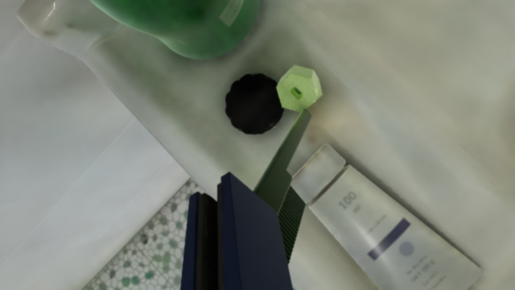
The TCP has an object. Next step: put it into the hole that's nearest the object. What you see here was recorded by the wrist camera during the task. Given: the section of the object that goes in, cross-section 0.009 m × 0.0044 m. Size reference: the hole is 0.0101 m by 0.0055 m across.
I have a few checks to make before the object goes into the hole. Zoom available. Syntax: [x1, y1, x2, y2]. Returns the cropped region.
[260, 60, 360, 160]
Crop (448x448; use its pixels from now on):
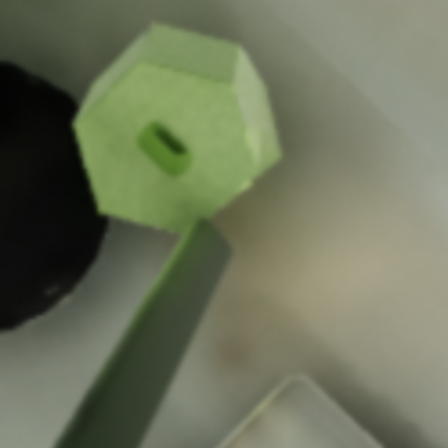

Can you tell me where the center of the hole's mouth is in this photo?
[164, 149]

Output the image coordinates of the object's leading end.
[211, 240]

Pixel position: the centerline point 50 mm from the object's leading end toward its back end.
[172, 313]

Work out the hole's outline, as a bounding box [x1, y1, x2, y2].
[136, 122, 193, 177]

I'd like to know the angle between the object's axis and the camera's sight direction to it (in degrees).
14°

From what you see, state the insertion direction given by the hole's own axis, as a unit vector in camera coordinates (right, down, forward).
[0.16, -0.37, 0.91]

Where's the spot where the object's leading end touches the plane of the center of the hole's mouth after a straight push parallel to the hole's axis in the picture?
[211, 238]

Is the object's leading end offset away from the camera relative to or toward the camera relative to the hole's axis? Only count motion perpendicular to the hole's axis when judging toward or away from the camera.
Away

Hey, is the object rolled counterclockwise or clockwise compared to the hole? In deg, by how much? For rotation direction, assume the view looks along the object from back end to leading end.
Clockwise, 5°

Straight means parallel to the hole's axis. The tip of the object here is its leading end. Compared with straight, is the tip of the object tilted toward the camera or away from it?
The tip is tilted 5° away from the camera.

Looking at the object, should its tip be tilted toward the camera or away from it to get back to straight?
toward

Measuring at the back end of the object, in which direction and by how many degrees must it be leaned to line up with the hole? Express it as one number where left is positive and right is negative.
-5°

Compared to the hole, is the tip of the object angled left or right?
Right.

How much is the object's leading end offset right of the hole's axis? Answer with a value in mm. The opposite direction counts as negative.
11

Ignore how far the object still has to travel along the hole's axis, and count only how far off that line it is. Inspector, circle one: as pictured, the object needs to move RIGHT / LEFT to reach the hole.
Left

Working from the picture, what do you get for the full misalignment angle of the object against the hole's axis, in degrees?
7°
